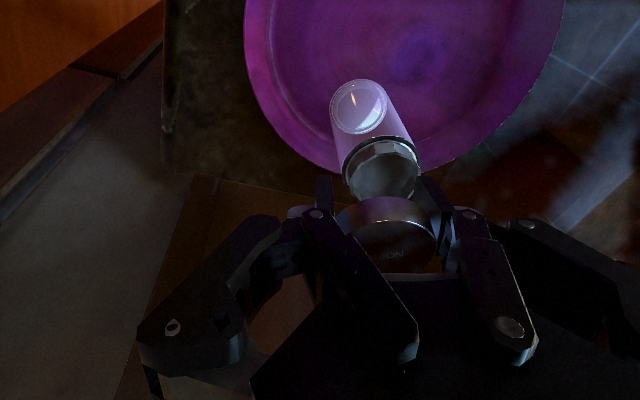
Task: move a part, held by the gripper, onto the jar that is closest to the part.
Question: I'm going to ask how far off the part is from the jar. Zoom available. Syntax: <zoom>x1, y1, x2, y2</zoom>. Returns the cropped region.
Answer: <zoom>280, 120, 480, 320</zoom>
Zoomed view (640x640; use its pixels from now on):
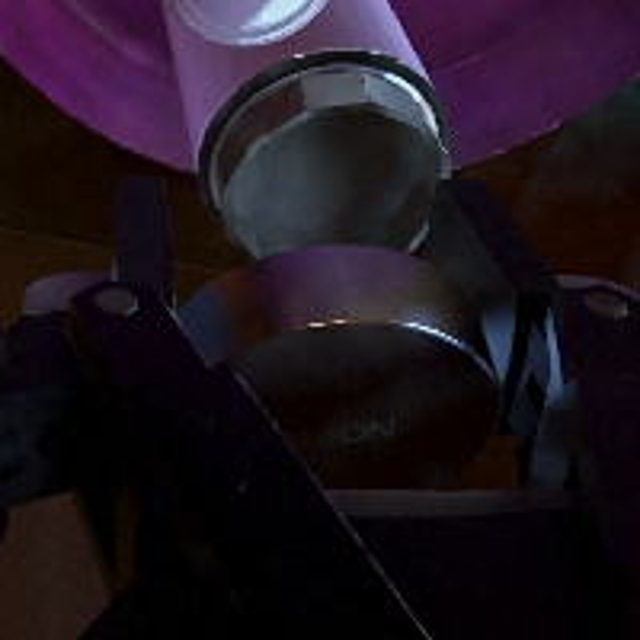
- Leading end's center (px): [316, 356]
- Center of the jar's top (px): [337, 200]
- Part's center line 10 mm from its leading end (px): [327, 416]
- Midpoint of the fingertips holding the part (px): [287, 235]
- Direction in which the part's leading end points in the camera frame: [-0.02, -0.71, 0.70]
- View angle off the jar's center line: 40.3°
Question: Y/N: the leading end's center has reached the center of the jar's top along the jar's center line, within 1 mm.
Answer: No
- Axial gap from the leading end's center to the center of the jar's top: 36.0 mm
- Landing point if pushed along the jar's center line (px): [271, 195]
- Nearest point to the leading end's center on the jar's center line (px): [394, 360]
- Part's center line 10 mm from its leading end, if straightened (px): [332, 412]
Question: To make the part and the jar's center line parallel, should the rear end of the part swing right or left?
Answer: Right
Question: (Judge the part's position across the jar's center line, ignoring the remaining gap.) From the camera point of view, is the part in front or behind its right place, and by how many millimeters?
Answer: In front, 5.0 mm
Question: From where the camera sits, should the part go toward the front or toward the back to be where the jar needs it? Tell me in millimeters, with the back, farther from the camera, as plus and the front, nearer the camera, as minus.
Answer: +5.0 mm
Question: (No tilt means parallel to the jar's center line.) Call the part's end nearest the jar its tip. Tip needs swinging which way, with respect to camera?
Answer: Away from the camera.
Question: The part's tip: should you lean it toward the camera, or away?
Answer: away
